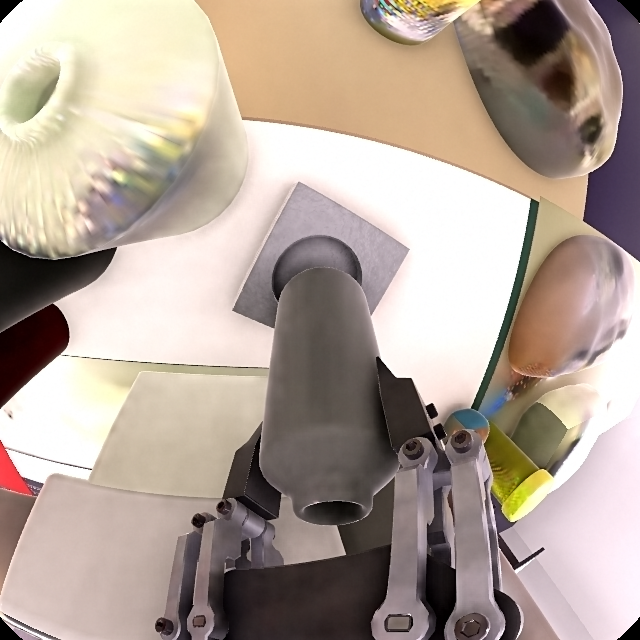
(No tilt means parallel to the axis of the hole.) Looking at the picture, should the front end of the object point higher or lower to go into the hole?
lower
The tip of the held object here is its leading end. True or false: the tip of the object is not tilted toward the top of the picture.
False
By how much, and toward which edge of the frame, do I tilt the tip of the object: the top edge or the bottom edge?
9° toward the bottom edge
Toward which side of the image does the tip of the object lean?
Right
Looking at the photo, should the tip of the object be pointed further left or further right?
It should be pointed further left.
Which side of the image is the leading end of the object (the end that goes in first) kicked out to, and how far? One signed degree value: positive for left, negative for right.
-11°
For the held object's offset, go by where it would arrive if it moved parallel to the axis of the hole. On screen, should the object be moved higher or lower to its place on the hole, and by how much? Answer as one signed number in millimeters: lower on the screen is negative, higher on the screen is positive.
+16.2 mm
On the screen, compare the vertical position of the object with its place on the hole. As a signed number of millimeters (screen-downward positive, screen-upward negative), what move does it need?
-16.2 mm
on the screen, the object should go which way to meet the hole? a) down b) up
b
